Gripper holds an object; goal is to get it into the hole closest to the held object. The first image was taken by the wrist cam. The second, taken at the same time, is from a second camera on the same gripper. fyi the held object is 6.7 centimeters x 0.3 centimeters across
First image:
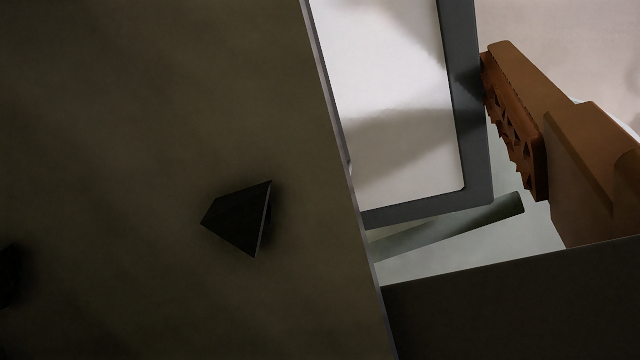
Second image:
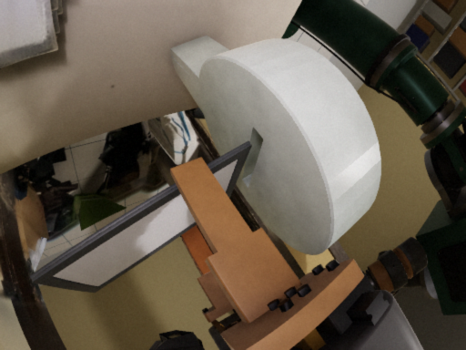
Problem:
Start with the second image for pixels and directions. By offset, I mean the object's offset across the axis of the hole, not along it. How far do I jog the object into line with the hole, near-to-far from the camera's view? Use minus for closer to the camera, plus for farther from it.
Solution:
-1.5 mm
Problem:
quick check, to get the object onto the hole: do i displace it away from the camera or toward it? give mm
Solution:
toward the camera, 1.5 mm
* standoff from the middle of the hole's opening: 11.4 mm
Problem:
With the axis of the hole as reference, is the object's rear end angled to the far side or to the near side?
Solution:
near side
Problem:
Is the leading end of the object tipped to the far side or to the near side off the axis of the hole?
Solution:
far side
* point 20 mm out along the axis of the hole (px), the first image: (353, 196)
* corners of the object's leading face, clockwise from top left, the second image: (248, 140), (252, 144), (228, 202), (225, 199)
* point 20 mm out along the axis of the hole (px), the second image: (222, 180)
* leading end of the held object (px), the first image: (361, 227)
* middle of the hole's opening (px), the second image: (250, 164)
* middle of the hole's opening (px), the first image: (388, 246)
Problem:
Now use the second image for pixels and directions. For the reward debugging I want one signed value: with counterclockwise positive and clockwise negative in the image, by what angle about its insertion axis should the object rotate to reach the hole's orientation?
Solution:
-3°
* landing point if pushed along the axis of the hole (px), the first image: (381, 255)
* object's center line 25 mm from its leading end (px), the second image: (203, 199)
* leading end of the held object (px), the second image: (236, 177)
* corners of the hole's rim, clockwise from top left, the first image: (279, 274), (518, 189), (525, 212), (275, 296)
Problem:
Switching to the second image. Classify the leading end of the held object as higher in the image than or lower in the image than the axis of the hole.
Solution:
lower
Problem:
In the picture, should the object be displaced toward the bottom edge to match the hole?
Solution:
No
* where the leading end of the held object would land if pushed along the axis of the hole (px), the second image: (251, 168)
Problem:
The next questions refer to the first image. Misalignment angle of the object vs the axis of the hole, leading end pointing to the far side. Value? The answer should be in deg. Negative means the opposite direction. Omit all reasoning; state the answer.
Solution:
12
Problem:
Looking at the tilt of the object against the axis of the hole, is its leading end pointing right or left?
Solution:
left
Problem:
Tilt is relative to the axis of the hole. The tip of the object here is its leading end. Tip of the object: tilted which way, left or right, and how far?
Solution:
10° to the left
